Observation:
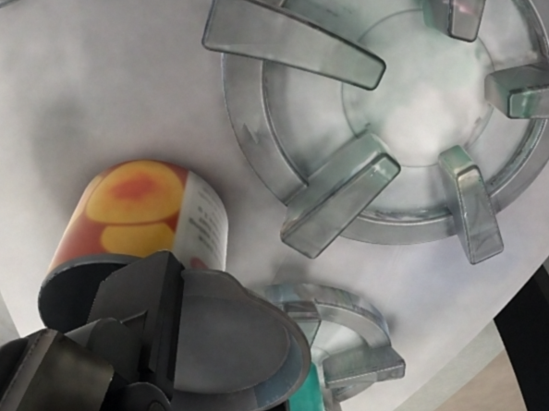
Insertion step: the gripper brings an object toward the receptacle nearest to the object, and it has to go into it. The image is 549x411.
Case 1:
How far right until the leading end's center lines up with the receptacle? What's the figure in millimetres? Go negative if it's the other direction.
-24.7
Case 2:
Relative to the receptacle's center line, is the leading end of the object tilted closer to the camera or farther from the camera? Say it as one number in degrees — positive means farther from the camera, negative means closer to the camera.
+5
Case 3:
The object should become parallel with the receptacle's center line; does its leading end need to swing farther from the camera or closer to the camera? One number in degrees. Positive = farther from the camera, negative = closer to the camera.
-5
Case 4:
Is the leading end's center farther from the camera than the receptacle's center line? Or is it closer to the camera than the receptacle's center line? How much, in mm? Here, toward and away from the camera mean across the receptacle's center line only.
7.1 mm closer
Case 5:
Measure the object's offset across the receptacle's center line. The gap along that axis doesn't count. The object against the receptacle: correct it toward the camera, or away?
away
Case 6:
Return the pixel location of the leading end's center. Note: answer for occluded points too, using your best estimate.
(201, 345)
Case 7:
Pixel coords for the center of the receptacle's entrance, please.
(125, 328)
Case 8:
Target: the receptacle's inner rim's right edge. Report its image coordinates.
(215, 343)
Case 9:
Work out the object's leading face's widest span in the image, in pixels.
182
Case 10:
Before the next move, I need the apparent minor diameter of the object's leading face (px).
115
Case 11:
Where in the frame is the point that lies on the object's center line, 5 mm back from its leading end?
(199, 357)
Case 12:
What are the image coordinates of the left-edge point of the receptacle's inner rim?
(40, 313)
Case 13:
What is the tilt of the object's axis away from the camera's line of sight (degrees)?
52
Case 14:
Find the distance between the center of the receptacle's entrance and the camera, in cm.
12.6 cm
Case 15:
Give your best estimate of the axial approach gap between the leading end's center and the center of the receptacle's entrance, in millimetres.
6.4
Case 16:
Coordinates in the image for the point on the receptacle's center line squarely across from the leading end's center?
(122, 344)
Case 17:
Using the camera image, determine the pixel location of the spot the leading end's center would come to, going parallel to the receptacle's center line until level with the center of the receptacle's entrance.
(202, 328)
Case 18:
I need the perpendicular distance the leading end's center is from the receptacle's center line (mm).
25.7
